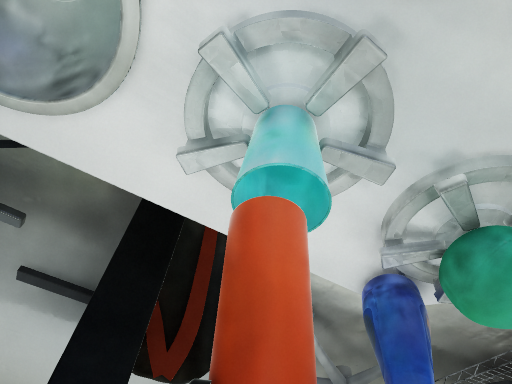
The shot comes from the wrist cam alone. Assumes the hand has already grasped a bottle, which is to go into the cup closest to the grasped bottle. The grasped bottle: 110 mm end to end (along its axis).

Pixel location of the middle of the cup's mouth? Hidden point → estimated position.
[280, 204]
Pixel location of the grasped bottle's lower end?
[267, 222]
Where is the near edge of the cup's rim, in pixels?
[284, 165]
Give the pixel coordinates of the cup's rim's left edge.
[232, 200]
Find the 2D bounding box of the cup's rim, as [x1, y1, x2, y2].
[233, 165, 328, 236]
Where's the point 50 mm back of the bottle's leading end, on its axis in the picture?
[268, 328]
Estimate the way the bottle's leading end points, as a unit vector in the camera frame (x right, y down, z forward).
[0.02, -0.67, 0.74]
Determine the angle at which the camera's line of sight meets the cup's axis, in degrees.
42°
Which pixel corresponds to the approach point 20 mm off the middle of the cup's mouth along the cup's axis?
[278, 235]
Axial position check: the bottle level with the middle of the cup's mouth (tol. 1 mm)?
no
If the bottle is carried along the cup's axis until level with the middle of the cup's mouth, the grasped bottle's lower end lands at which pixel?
[269, 204]
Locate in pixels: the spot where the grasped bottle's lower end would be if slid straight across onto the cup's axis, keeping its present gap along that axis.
[279, 222]
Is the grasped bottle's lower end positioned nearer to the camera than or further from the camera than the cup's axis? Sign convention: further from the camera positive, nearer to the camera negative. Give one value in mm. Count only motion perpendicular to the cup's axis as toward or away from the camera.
1
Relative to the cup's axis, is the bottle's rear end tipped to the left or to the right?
right
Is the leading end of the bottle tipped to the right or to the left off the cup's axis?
left
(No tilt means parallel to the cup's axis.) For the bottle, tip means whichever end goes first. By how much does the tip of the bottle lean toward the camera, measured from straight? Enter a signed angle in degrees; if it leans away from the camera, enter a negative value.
2°
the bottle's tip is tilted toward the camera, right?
yes
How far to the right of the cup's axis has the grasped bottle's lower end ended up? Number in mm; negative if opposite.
-5
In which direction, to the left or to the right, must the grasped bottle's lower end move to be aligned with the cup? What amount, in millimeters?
right, 5 mm
